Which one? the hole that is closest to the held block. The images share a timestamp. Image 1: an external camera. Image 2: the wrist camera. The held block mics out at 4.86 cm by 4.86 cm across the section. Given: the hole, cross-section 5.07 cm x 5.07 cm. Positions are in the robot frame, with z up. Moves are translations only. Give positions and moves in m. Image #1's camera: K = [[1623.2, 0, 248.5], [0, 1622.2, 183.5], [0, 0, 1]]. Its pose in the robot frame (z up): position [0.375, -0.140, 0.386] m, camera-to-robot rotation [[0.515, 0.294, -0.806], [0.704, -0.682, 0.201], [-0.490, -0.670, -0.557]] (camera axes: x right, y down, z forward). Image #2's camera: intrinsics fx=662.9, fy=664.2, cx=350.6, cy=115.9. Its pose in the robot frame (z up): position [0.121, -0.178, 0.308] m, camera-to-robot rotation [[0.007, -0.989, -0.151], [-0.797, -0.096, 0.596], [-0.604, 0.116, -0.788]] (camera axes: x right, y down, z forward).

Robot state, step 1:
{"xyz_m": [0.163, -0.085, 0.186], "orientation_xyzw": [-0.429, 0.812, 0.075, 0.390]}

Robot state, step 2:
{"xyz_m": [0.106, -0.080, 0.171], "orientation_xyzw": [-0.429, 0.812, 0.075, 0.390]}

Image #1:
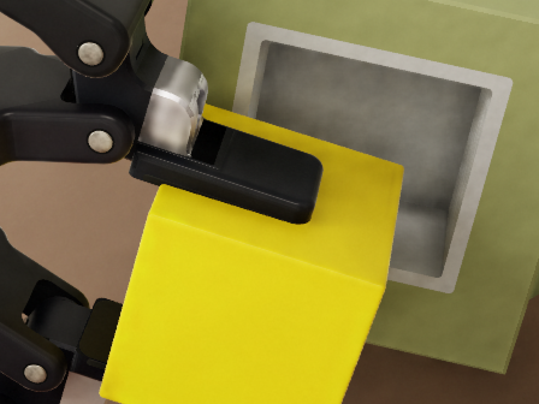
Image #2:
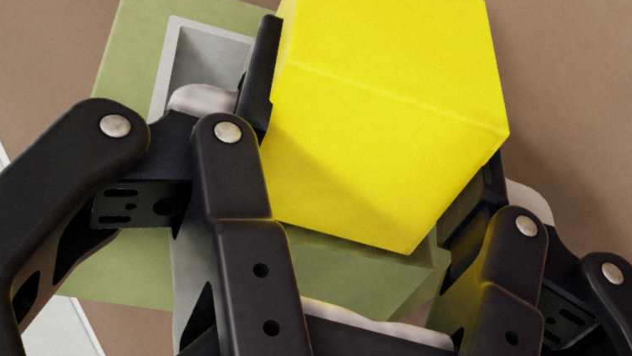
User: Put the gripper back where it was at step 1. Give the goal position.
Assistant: [0.163, -0.085, 0.186]
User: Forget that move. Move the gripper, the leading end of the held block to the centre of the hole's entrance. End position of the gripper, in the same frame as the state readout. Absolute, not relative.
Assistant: [0.119, -0.060, 0.176]
